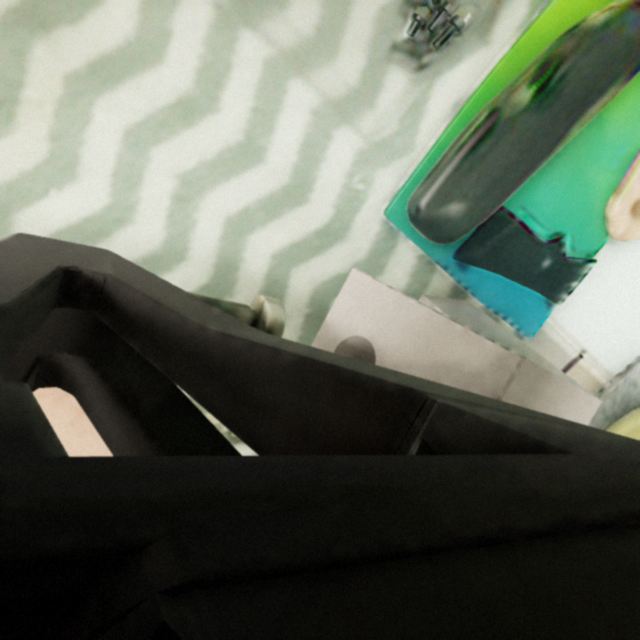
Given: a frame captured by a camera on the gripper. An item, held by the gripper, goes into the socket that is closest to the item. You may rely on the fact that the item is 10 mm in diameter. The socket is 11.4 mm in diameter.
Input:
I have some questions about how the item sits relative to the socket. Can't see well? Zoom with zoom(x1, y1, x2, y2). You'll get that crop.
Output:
zoom(240, 260, 420, 440)
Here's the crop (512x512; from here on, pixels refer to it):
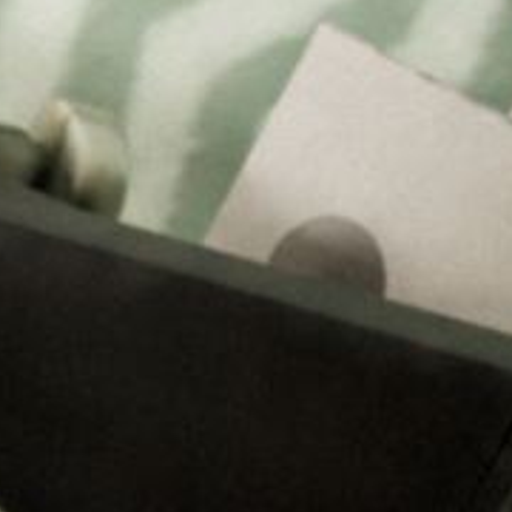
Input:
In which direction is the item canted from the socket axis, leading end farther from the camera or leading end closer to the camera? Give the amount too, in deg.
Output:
Closer, 19°
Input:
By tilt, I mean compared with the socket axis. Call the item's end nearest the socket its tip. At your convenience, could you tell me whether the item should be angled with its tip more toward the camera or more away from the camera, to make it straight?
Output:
Away
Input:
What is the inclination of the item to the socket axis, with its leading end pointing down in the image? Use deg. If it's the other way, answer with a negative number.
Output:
-7
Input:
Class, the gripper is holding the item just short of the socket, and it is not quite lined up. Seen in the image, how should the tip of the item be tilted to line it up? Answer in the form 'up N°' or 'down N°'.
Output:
down 7°
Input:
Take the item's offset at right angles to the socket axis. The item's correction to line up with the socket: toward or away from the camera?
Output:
Toward
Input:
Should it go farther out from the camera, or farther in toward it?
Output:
Farther in toward the camera, 0.8 mm.
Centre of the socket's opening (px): [320, 289]
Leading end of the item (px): [100, 189]
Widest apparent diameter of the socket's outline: 155 px
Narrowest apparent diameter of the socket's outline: 124 px
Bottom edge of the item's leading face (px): [82, 267]
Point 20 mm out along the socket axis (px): [147, 231]
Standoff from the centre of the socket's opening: 24.5 mm
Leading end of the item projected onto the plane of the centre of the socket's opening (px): [319, 266]
